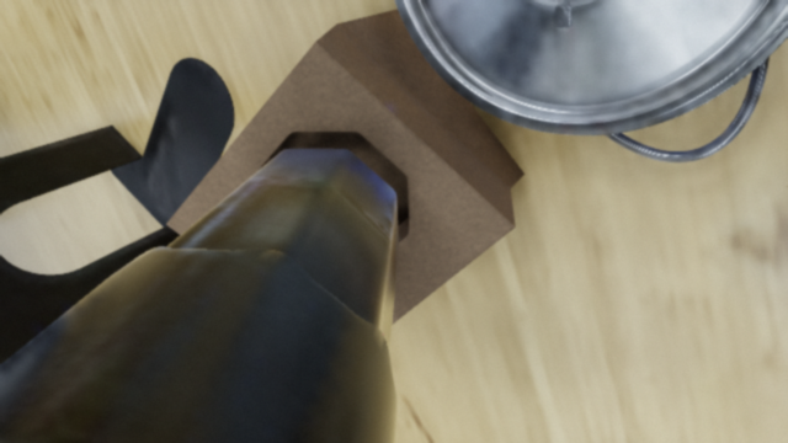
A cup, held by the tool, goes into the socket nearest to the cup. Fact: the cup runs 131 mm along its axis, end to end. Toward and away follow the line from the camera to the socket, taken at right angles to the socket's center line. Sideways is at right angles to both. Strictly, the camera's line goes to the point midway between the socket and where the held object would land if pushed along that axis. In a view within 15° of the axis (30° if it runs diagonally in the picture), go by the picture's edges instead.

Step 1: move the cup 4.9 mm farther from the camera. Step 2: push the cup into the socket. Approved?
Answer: Yes. It's already straight, so go ahead.
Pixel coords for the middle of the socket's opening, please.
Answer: (332, 204)
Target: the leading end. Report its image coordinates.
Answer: (324, 217)
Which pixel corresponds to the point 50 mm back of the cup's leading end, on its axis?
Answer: (281, 302)
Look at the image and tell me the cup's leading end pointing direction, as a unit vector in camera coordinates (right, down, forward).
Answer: [0.13, -0.46, 0.88]
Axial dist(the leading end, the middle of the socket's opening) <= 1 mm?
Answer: No
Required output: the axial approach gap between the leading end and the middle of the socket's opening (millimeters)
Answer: 18.4 mm
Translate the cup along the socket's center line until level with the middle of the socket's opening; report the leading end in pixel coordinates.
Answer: (336, 193)
